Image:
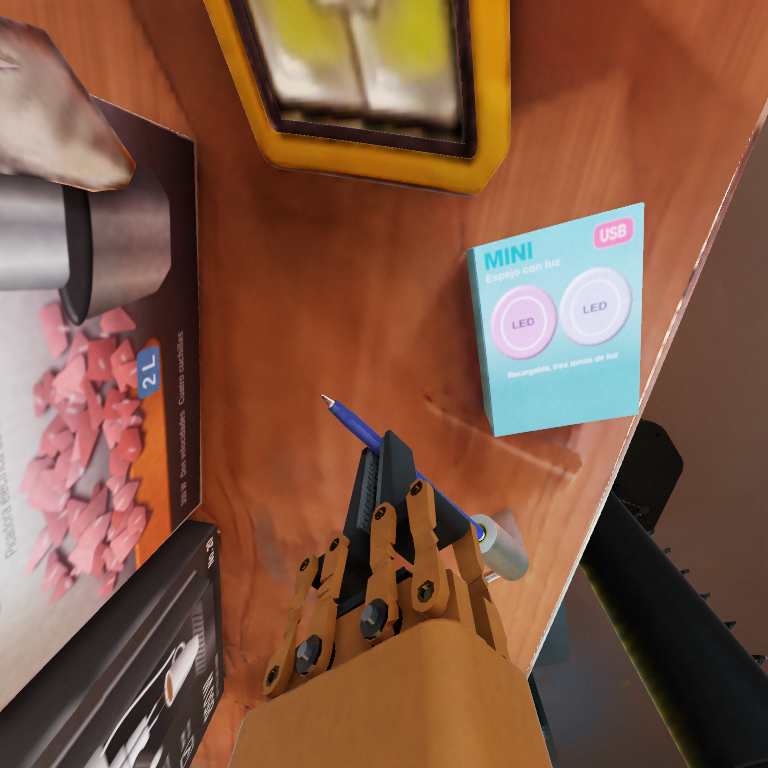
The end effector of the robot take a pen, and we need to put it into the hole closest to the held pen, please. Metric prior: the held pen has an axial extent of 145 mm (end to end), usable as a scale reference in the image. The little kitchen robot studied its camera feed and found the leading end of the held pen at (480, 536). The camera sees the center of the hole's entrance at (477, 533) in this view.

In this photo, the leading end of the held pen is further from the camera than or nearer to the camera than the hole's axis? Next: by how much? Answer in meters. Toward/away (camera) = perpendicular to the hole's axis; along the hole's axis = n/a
0.006 m nearer
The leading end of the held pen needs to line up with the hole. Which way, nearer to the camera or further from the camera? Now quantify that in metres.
0.006 m further
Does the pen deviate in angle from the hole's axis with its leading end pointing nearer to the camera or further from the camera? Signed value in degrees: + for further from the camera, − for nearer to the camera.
-14
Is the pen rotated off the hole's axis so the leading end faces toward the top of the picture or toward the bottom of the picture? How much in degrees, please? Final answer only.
1° down
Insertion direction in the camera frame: [0.62, 0.62, 0.48]
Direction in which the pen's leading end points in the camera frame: [0.70, 0.67, 0.26]
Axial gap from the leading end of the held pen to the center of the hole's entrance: 0.003 m
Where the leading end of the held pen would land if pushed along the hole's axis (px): (482, 538)
